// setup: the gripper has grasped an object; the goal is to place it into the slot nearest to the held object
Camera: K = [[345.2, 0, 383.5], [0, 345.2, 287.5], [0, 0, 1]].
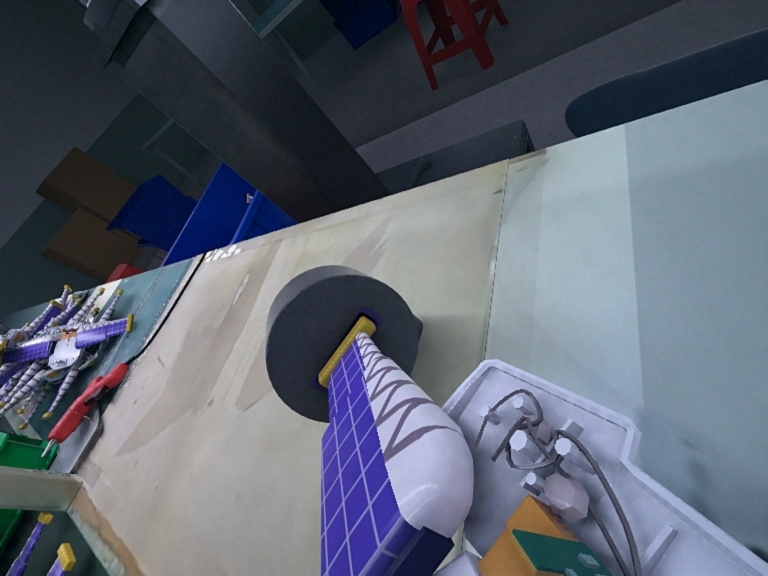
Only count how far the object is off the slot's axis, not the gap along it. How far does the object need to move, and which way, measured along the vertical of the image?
3 mm toward the bottom
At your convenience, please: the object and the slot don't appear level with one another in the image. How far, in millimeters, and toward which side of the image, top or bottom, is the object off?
Toward the top, 3 mm
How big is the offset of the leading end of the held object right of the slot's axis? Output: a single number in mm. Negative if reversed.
-2
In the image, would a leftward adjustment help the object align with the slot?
No
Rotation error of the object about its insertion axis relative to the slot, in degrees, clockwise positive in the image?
+2
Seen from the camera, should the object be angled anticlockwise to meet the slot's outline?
Yes
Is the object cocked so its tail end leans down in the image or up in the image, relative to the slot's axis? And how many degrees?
1 degree down
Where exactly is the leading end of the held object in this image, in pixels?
[345, 348]
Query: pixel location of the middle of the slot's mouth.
[347, 351]
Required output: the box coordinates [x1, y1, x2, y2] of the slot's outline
[313, 310, 380, 391]
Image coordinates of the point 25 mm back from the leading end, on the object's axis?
[351, 368]
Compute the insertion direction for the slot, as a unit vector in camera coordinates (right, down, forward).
[-0.32, -0.17, 0.93]
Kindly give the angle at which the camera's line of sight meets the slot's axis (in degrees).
24
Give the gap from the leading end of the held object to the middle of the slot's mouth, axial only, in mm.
4
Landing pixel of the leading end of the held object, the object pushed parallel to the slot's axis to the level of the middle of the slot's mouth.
[344, 346]
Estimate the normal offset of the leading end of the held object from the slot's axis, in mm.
4
